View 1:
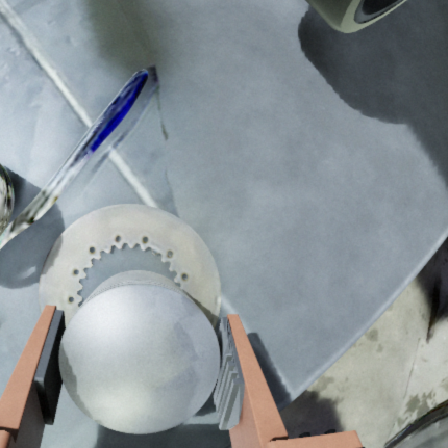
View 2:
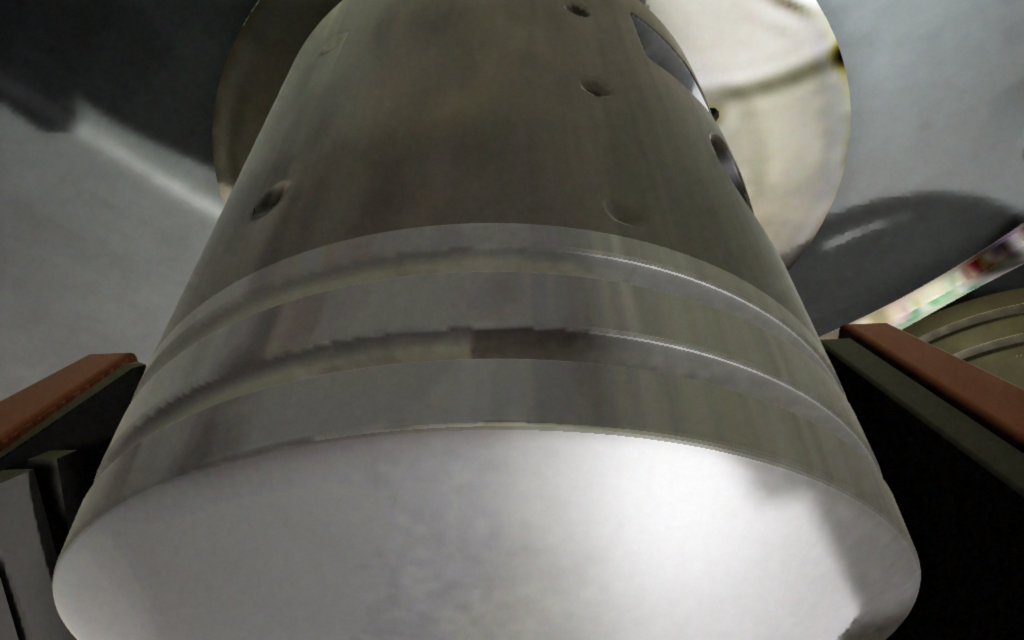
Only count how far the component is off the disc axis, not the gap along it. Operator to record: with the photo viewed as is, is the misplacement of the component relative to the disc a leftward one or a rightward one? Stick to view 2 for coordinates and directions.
Leftward
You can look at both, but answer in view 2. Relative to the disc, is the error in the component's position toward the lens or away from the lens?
Toward the lens
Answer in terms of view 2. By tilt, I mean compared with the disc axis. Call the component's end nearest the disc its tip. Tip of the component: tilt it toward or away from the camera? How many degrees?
Toward, 5°
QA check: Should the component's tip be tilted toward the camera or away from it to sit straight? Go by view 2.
The tip should be tilted 5° toward the camera.
